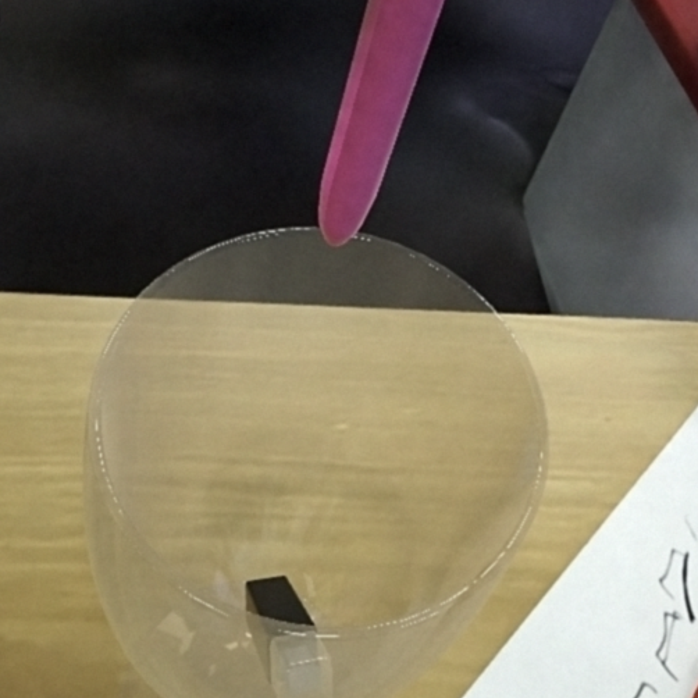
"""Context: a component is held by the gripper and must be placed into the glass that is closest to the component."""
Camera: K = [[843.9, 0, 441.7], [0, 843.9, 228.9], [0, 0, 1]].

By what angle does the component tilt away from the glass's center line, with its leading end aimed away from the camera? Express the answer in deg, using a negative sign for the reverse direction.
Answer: 5
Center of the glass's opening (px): (334, 396)
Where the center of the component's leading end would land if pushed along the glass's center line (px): (331, 251)

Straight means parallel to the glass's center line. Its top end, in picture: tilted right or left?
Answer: right

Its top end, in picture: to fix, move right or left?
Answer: left
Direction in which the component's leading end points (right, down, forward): [-0.27, 0.59, 0.76]
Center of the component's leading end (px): (333, 242)
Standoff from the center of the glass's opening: 3 mm

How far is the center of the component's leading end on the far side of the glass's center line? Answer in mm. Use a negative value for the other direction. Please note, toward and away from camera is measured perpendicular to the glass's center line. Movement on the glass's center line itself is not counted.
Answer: 32

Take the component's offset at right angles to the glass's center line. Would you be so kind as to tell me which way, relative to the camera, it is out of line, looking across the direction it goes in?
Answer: Away from the camera
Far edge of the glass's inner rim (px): (374, 241)
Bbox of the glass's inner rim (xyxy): [101, 233, 539, 624]
